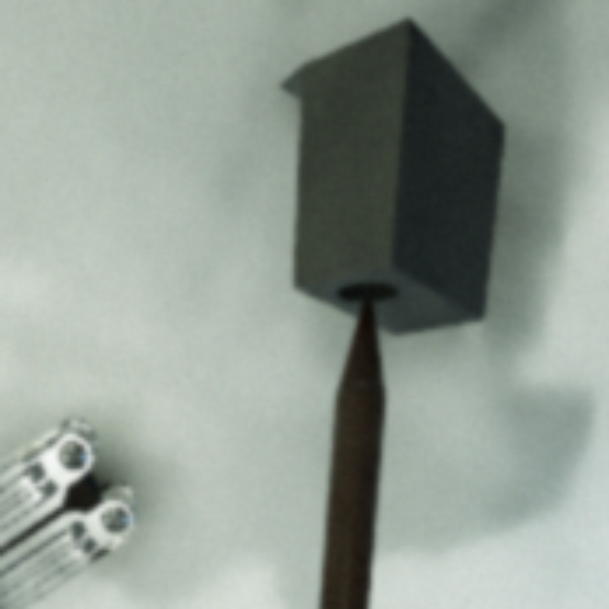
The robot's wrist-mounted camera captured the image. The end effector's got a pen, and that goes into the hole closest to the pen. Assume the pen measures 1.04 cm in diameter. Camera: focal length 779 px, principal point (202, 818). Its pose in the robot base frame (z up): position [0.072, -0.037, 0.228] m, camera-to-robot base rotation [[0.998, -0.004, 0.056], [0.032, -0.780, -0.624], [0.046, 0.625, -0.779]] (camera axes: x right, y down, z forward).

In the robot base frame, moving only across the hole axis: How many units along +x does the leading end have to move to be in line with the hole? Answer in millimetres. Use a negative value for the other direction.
-1.0

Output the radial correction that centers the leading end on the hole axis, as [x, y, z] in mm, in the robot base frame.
[-1.0, 1.3, 3.5]

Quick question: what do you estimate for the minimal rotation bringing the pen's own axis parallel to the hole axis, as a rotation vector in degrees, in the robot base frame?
[8, 1, 2]

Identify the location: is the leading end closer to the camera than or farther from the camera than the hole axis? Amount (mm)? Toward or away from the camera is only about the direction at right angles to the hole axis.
3.8 mm farther

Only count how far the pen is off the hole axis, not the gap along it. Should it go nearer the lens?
Yes

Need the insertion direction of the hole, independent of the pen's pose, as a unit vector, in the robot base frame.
[0.00, 0.94, -0.34]

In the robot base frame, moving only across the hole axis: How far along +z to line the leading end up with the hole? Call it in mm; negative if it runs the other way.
3.5

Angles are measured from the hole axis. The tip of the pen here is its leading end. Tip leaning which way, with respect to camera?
Away from the camera.

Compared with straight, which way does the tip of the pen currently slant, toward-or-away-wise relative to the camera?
Away from the camera

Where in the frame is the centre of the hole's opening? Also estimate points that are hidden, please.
(368, 292)

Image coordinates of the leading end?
(367, 303)

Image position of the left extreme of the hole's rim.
(337, 294)

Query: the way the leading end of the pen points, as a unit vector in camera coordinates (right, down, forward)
[0.05, -0.98, -0.18]

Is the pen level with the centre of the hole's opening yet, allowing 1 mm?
yes

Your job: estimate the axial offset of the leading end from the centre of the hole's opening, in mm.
0.8

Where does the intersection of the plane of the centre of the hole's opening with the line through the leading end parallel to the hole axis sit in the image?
(368, 299)
